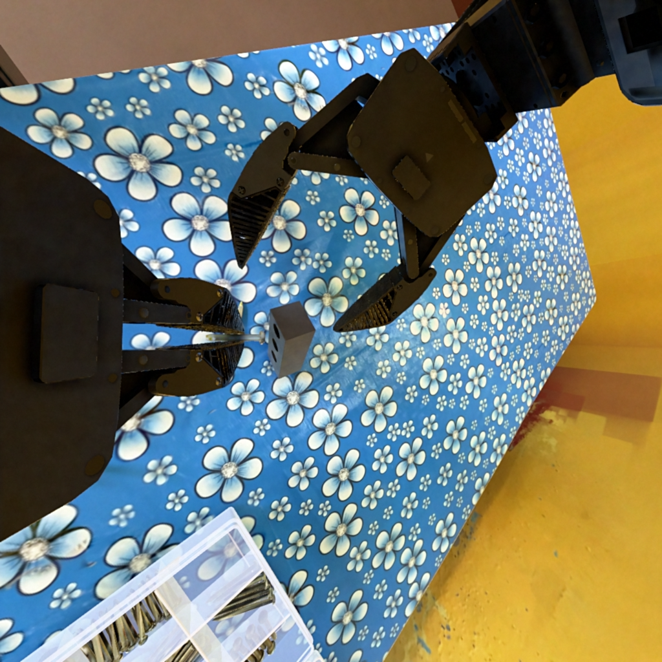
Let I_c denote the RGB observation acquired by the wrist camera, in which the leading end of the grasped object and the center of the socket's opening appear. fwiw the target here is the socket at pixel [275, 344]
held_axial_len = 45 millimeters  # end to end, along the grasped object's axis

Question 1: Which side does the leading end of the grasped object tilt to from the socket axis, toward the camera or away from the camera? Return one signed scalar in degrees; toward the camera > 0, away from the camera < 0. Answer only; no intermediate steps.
-7
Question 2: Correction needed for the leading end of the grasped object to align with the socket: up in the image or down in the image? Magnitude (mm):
down, 9.2 mm
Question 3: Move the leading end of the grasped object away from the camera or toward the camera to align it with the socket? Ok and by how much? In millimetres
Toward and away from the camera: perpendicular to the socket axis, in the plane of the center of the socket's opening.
Unclear from this view: somewhere between 8.0 mm toward and 9.0 mm away. I'd look again from closer, or from another side.
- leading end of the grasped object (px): (264, 337)
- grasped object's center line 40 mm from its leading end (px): (213, 337)
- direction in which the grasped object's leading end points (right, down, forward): [0.85, 0.01, 0.52]
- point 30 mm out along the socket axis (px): (240, 357)
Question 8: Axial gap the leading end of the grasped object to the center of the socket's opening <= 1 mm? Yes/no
no
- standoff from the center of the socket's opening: 6.3 mm
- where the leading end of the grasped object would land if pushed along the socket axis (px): (271, 335)
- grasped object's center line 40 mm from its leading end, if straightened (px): (215, 353)
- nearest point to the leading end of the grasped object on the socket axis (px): (268, 347)
